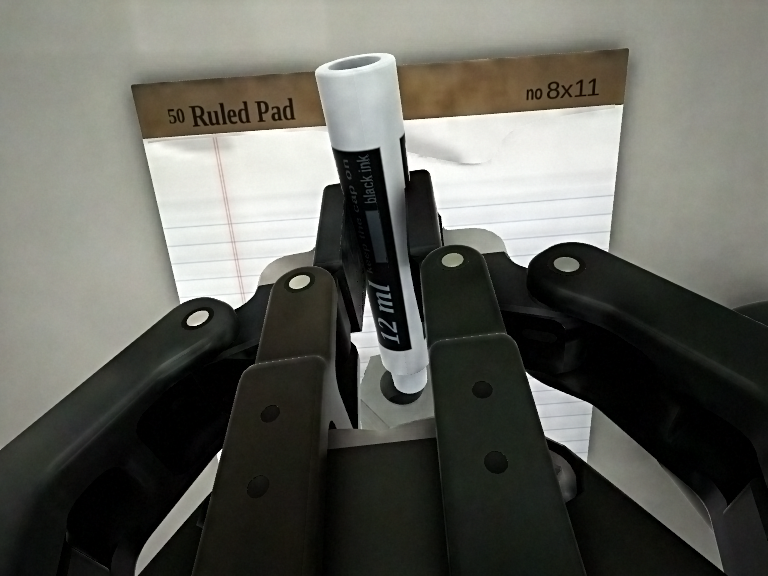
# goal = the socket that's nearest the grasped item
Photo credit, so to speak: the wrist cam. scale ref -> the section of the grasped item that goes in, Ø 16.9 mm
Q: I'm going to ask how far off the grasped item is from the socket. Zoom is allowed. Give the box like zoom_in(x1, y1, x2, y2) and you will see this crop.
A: zoom_in(230, 180, 550, 500)
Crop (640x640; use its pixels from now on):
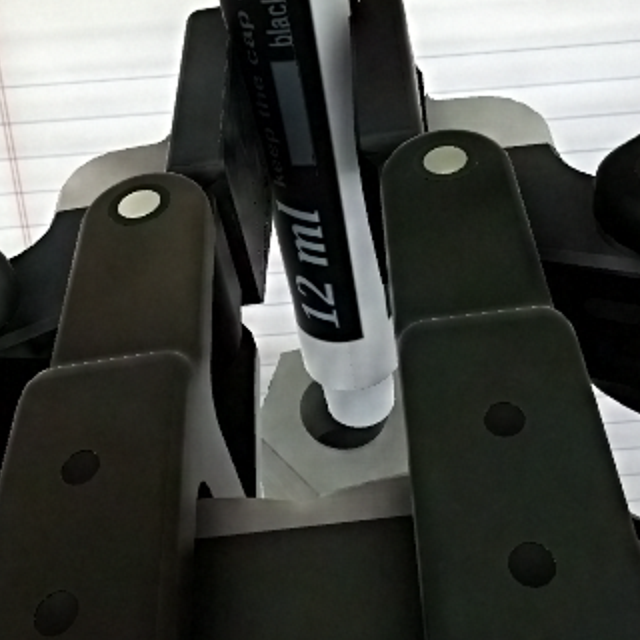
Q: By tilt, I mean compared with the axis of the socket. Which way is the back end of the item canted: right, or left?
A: It's canted left.
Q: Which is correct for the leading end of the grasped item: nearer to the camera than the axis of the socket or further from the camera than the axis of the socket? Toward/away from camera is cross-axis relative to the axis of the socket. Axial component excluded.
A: Nearer
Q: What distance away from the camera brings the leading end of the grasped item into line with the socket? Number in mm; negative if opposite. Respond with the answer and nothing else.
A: +9.5
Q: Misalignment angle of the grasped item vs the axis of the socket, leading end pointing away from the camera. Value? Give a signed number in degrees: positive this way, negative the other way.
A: -11
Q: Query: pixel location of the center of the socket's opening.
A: x=343, y=408
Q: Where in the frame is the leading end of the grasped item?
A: x=360, y=400
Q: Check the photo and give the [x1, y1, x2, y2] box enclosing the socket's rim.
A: [299, 369, 387, 449]
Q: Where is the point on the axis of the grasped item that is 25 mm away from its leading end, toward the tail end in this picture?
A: x=343, y=299
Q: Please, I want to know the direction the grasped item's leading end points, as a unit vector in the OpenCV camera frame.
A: [0.15, 0.78, 0.61]
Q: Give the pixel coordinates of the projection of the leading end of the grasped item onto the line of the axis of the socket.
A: x=343, y=354
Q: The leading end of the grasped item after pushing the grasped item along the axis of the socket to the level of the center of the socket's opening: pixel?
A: x=359, y=451
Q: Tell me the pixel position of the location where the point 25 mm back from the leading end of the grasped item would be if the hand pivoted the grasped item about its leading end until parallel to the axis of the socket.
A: x=362, y=322
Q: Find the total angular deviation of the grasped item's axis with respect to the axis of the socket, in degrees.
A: 13°
